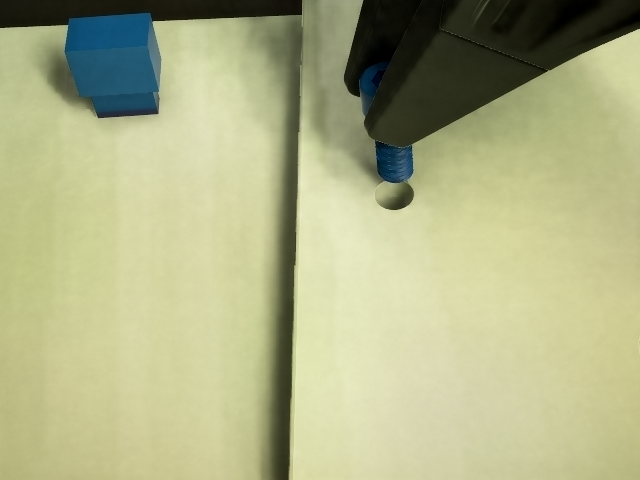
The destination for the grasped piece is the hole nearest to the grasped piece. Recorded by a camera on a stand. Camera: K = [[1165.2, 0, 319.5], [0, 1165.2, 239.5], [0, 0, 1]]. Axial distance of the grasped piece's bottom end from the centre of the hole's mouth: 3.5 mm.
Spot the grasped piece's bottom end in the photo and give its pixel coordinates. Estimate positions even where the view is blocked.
(395, 171)
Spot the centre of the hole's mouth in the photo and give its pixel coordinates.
(394, 194)
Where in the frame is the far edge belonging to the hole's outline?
(393, 179)
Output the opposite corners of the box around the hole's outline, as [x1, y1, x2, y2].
[375, 179, 413, 209]
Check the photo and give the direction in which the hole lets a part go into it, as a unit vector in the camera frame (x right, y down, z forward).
[0.07, 0.59, 0.80]
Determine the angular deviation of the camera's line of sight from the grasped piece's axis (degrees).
44
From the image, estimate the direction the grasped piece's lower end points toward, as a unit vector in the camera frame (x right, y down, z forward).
[0.10, 0.65, 0.75]
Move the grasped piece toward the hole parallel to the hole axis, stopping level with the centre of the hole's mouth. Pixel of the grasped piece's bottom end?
(395, 180)
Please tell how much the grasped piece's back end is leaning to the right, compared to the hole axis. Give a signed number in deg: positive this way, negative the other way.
-2
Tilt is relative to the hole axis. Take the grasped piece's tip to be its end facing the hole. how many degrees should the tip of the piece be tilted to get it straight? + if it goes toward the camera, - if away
-5°
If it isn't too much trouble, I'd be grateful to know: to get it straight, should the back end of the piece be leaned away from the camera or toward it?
Toward
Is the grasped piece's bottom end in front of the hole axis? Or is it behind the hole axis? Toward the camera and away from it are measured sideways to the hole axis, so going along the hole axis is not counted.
Behind
